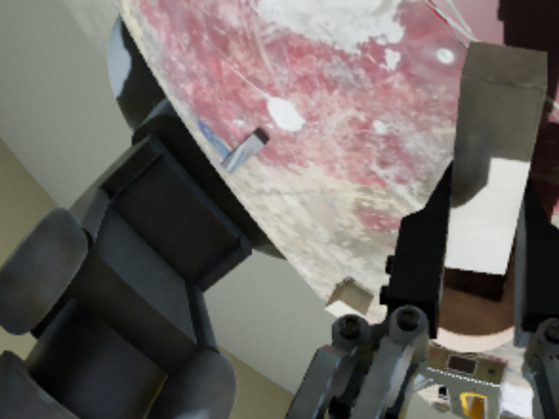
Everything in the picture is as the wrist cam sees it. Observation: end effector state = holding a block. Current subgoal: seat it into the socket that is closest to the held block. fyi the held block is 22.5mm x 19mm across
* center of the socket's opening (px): [474, 265]
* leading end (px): [477, 251]
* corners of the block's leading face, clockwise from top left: [451, 228], [507, 236], [504, 275], [444, 266]
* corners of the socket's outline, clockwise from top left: [449, 229], [515, 248], [500, 302], [431, 282]
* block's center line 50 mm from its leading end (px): [492, 155]
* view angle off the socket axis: 20°
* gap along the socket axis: 4.1 mm
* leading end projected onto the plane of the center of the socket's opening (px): [476, 255]
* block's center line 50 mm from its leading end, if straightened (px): [487, 190]
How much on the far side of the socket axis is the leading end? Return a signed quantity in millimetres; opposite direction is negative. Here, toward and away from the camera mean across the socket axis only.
4.5
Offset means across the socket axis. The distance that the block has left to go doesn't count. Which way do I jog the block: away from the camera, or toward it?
toward
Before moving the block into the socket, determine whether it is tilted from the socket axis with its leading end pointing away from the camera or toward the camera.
toward
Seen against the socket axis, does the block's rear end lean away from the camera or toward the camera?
away
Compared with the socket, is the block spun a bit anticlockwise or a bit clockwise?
anticlockwise
